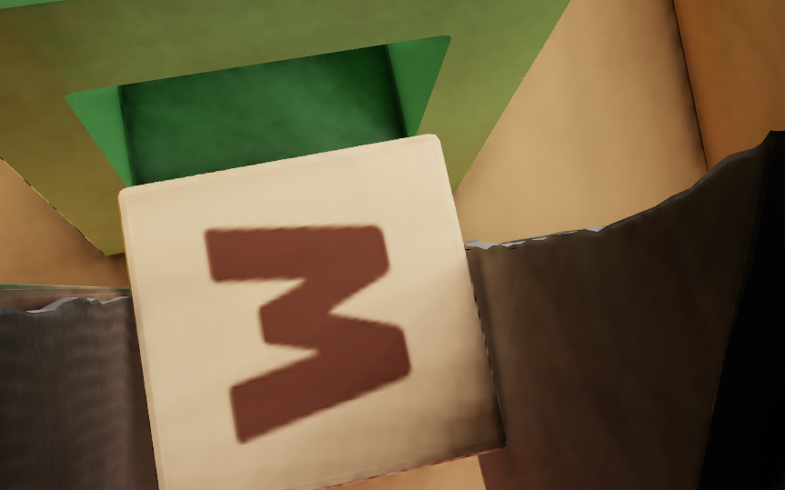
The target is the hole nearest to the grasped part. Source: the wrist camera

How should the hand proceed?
Twist the grasped part 3 deg clockwise, as seen from its back end. Then push it straight in.
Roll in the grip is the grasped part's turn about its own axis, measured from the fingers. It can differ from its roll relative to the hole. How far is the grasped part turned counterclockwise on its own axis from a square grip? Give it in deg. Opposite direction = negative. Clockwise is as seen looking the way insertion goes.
0
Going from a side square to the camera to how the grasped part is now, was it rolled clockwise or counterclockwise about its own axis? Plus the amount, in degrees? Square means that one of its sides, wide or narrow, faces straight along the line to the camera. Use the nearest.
counterclockwise, 1 deg
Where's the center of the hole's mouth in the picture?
(271, 128)
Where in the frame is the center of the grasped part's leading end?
(290, 199)
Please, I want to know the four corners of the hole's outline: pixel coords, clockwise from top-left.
(61, 94), (453, 33), (410, 151), (135, 199)
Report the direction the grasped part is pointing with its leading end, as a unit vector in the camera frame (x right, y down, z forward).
[-0.21, -0.95, 0.23]
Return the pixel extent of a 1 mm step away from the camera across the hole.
3.0
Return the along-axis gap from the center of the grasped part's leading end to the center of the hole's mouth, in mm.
8.4 mm
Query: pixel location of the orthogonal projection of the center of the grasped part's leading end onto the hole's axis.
(285, 200)
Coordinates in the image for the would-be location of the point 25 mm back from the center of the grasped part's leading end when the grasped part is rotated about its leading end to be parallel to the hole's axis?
(335, 431)
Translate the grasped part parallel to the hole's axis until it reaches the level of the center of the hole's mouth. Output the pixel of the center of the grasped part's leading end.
(276, 127)
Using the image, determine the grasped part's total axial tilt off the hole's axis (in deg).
1 deg
